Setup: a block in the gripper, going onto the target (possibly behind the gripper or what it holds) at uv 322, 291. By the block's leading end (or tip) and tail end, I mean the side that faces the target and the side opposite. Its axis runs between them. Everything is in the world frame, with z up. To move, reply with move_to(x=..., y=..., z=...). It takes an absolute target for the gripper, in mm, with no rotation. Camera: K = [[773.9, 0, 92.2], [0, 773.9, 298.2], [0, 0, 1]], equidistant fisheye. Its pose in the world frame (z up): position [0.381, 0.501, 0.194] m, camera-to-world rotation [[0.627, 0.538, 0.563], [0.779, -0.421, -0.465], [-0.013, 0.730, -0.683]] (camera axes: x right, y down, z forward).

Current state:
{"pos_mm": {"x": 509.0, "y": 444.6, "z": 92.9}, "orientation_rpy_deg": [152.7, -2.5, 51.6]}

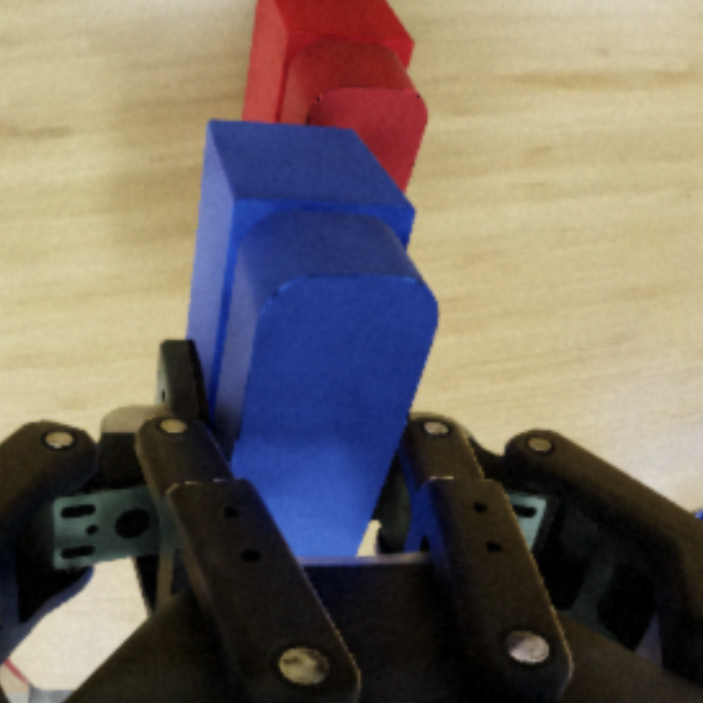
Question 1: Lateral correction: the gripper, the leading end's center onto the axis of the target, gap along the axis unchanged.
move_to(x=518.4, y=465.6, z=92.9)
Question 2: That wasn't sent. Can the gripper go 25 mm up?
move_to(x=509.0, y=444.6, z=117.9)
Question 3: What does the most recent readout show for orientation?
[152.7, -2.5, 51.6]
